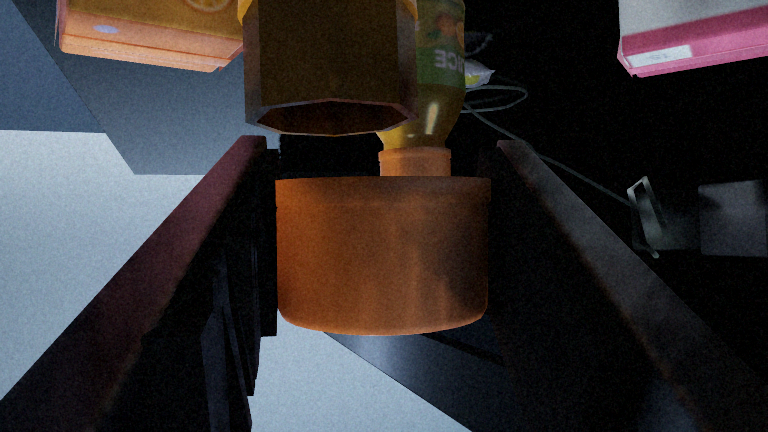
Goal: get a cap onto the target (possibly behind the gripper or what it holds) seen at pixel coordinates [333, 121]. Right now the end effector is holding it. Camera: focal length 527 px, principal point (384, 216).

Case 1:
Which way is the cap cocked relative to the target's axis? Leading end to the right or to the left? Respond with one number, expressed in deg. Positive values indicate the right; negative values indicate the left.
1

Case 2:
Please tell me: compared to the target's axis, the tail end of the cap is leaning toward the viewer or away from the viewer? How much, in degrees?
away, 3°

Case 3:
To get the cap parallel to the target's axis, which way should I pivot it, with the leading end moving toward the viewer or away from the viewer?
away

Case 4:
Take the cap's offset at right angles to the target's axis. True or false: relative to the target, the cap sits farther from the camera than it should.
False

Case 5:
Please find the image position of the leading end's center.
(381, 181)

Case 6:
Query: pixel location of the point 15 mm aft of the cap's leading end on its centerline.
(382, 284)

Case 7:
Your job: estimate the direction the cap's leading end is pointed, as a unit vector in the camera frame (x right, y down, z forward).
[-0.01, -1.00, -0.03]

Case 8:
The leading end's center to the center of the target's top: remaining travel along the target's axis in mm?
9.4 mm

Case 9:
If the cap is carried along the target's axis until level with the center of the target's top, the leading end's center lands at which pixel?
(379, 116)

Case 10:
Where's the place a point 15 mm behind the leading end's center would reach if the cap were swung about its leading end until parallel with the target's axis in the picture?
(384, 285)
